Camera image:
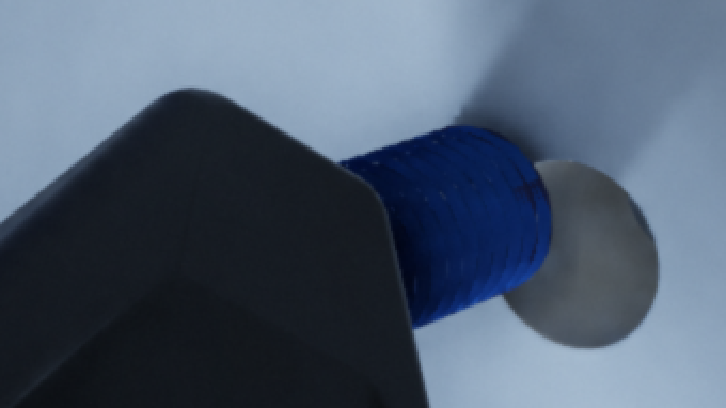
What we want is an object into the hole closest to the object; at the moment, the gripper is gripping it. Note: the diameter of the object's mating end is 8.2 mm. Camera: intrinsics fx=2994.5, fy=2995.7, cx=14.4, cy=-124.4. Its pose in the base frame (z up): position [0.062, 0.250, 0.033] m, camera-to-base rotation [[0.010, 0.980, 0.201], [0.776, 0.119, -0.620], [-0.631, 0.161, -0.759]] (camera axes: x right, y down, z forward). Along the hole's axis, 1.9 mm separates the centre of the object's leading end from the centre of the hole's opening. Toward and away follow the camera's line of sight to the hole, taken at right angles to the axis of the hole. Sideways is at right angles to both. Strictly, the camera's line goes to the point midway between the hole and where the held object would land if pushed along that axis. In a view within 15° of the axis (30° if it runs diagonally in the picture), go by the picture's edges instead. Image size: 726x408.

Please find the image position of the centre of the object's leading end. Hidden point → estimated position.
(479,208)
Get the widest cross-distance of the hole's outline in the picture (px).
193 px
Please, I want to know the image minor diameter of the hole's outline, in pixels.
157 px
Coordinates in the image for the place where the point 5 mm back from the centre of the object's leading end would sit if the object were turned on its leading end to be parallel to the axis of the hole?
(423,234)
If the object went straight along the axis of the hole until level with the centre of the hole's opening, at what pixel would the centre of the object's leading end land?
(498,198)
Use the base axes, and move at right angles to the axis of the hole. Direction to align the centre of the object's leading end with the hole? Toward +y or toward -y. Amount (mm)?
+y, 3.9 mm
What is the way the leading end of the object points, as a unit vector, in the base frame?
[0.05, 0.02, -1.00]
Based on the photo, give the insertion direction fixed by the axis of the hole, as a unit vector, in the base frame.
[0.00, 0.00, -1.00]
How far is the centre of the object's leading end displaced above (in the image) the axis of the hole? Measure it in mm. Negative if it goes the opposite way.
3.9
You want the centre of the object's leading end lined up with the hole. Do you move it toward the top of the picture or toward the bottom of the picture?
down
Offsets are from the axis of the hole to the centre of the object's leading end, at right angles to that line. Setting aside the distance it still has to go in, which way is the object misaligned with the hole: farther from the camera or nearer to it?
Farther
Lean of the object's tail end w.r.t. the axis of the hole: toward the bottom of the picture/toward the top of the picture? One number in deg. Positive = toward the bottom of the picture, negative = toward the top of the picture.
-3
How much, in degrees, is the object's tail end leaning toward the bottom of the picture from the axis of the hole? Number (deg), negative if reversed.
-3
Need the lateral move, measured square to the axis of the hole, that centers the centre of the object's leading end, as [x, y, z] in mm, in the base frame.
[2.1, 3.9, 0.0]
